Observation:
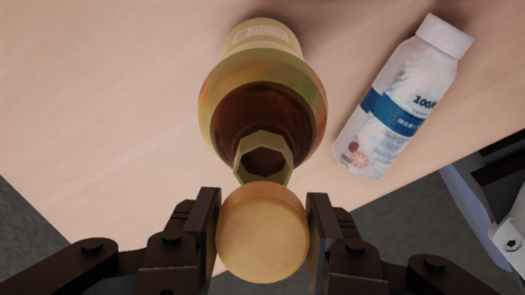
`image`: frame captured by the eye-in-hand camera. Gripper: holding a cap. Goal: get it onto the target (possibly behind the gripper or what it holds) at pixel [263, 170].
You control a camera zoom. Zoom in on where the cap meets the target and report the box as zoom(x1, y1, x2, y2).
zoom(190, 85, 400, 295)
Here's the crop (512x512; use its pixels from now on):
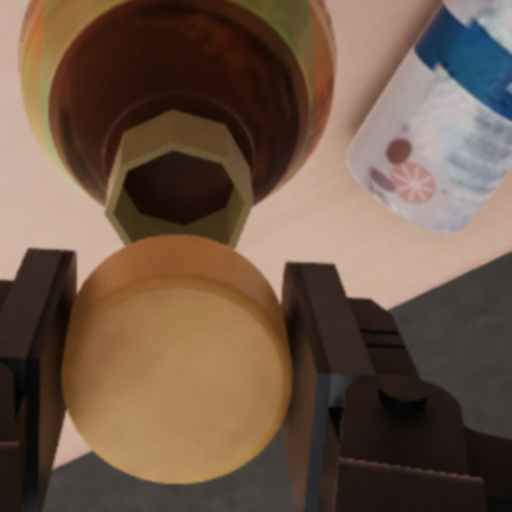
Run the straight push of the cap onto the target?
Not yet. Swing the cap's tail end 12 deg farther from the camera, pivoting on its leading end. Then guide it straight on.
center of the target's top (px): (179, 208)
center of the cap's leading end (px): (176, 332)
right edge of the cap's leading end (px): (284, 333)
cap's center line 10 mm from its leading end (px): (176, 364)
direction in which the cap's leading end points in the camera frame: [0.01, -0.27, 0.96]
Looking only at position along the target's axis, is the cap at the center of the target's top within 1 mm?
no
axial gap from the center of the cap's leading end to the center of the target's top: 35.3 mm
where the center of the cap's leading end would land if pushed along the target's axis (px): (177, 208)
